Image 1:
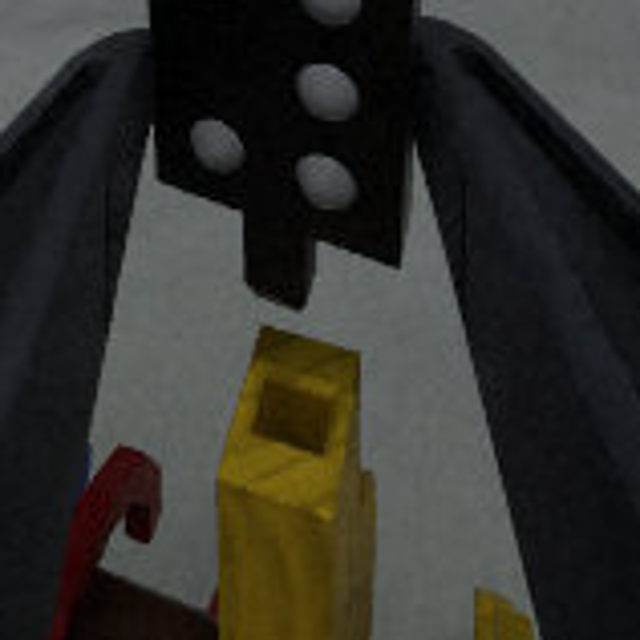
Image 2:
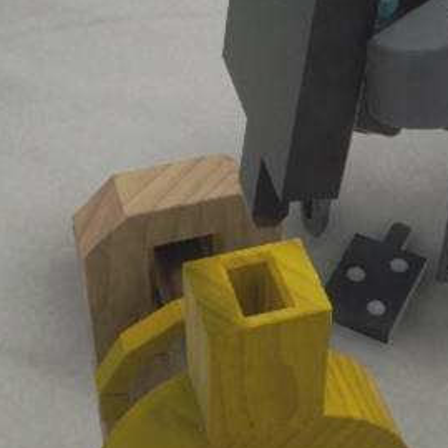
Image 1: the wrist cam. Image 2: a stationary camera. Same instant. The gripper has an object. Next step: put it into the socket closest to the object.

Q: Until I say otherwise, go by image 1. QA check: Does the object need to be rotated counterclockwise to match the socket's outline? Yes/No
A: Yes
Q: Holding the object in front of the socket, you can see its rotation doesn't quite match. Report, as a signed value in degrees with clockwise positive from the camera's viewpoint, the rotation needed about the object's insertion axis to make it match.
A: -4 degrees
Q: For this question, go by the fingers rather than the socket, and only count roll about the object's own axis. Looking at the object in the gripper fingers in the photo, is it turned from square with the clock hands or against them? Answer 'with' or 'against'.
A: with
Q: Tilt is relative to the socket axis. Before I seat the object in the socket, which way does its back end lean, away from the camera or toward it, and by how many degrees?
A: Toward the camera, by 8 degrees.
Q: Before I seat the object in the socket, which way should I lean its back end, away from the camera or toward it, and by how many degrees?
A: Away from the camera, by 8 degrees.
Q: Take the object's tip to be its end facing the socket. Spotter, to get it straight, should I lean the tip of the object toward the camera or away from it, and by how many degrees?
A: Toward the camera, 8°
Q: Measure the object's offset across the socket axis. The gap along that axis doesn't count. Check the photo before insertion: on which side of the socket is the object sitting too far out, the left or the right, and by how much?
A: The left, 1.5 mm
